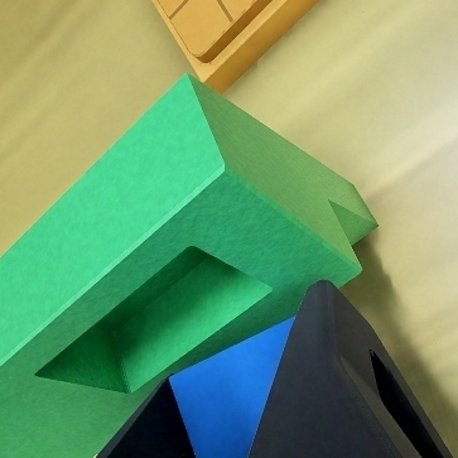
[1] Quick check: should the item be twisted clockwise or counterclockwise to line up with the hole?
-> counterclockwise
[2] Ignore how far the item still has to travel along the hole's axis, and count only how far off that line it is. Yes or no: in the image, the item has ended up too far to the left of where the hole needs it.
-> No
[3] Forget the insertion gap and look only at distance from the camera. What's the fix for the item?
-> Move it toward the camera.
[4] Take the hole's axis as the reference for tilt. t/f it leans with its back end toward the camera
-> false
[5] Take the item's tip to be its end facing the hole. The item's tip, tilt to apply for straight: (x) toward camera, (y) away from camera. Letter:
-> y
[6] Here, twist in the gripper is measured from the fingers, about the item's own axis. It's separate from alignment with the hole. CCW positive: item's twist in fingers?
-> -15°
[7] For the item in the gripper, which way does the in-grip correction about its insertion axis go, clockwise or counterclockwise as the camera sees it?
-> counterclockwise
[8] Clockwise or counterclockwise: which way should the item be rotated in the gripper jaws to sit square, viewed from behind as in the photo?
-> Counterclockwise
